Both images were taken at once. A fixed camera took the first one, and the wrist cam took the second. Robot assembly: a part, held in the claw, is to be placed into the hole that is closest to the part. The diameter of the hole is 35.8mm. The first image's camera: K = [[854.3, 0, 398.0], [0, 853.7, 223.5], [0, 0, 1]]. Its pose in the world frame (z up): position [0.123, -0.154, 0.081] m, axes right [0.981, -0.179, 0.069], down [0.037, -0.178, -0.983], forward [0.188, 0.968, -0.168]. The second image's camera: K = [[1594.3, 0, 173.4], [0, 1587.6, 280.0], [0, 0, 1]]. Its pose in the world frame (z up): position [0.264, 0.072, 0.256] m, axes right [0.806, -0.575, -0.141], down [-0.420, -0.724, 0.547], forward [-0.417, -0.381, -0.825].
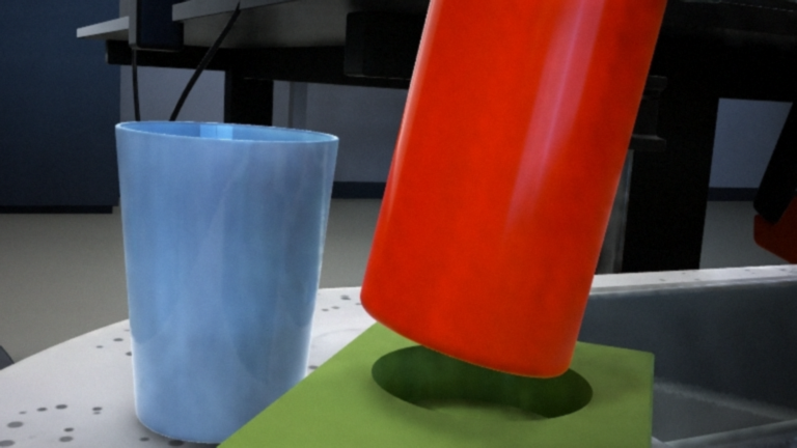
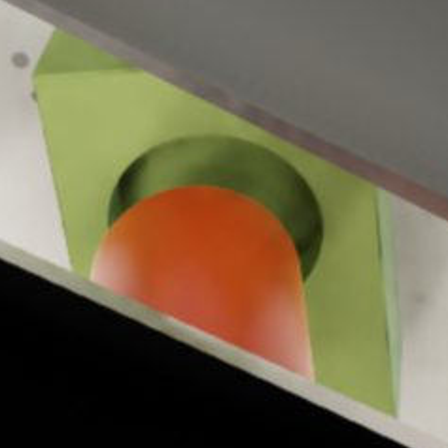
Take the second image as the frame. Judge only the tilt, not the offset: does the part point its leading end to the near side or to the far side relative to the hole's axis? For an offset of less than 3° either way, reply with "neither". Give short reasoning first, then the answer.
Leading end at (195, 279)
10 mm back along its center line: (199, 305)
If it were straight, that would be at (187, 314)
The difference has a component of 10.4 px to the near side
At about 5.16 px/mm, that's 10.4 / 5.16 = 2.0 mm
Its rear end leans asin(2.0 / 10) = 12° that way, so its leading end points to the far side
Answer: far side
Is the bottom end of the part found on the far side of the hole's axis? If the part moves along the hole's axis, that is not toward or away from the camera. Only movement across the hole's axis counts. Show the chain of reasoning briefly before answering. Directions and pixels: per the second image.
The second image: leading end at (195, 279), hole at (214, 228)
The first image: leading end at (460, 338), hole at (480, 377)
Let g be the gap along the axis, d the offset away from the second image's camera, and s the offset to the right in the second image
s ≈ -1.1 mm
In the second image it looks 8.9 mm out along the axis: 0.53 g + 0.85 d = 8.9
In the first image it looks 5.7 mm out along the axis: 0.94 g - 0.29 d - 0.16 s = 5.7
Solving: g = 7.6 mm, d = 5.7 mm
Answer: yes
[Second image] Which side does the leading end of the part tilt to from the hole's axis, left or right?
left
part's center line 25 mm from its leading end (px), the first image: (511, 186)
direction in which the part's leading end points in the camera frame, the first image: [-0.30, 0.95, 0.08]
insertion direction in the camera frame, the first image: [-0.07, 0.98, 0.17]
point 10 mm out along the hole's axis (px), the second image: (206, 260)
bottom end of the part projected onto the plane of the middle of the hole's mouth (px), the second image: (201, 255)
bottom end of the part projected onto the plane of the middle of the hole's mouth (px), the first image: (456, 384)
